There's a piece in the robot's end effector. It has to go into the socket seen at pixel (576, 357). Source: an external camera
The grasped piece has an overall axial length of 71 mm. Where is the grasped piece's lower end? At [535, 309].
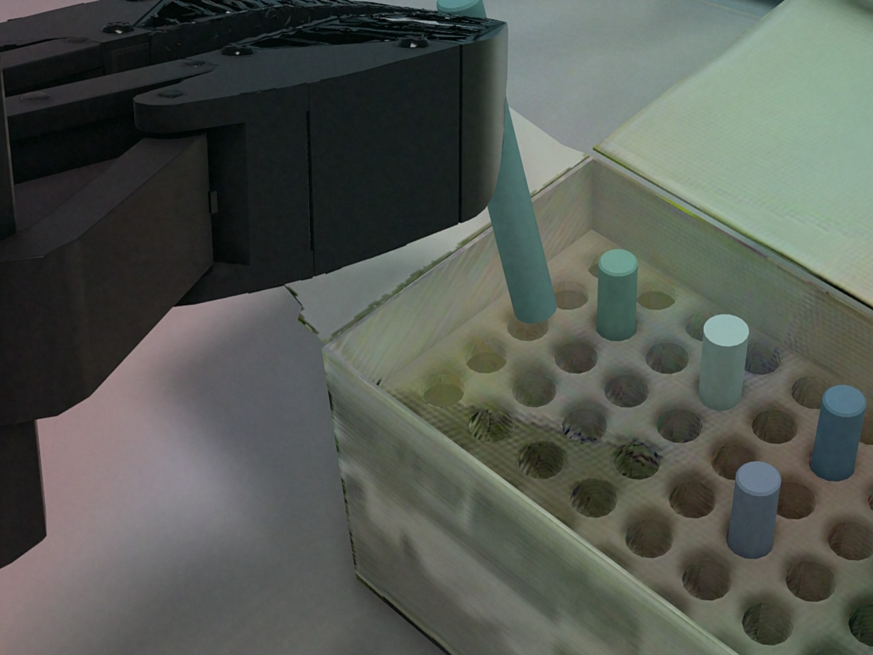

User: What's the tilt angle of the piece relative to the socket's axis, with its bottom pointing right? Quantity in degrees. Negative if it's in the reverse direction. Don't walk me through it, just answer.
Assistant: 10

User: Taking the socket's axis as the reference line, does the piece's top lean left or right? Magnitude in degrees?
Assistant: left, 10 degrees

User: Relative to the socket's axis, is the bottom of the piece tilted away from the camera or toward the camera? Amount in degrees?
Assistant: toward, 5 degrees

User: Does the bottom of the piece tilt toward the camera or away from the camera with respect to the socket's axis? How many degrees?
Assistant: toward, 5 degrees

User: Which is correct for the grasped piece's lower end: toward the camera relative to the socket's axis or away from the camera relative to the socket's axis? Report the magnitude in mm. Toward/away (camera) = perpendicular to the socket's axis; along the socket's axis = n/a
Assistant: toward, 1 mm

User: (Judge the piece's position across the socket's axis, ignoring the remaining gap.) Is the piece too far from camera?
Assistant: No

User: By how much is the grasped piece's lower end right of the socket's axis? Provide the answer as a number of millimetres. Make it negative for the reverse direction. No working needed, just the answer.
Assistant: -8

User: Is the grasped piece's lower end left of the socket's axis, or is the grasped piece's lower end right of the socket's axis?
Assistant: left
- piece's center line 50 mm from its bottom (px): [483, 97]
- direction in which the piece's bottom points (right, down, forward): [0.23, 0.75, 0.62]
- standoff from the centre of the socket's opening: 15 mm
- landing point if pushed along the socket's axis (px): [536, 361]
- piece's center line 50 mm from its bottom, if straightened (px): [532, 108]
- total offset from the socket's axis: 8 mm
